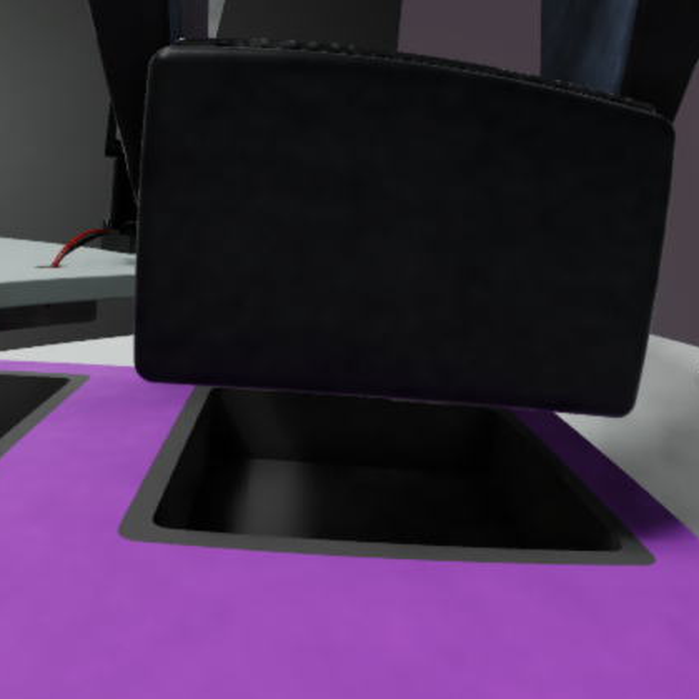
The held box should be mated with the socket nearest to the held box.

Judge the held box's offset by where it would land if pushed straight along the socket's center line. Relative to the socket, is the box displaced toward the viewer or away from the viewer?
Toward the viewer

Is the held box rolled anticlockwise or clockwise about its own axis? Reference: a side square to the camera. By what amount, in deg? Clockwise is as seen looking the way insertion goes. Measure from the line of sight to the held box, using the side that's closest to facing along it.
anticlockwise, 7.3°

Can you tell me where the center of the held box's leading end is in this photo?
(370, 347)

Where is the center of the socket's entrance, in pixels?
(375, 450)

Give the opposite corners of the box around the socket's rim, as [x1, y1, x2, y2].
[148, 386, 628, 551]

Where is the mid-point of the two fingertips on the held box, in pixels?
(375, 300)

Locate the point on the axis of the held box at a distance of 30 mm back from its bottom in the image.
(394, 107)

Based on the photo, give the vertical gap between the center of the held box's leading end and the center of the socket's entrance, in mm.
14.4 mm

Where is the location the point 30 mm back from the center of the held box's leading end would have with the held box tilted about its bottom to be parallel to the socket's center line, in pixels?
(396, 107)

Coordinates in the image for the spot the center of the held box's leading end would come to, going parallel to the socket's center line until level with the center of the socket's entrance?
(358, 455)
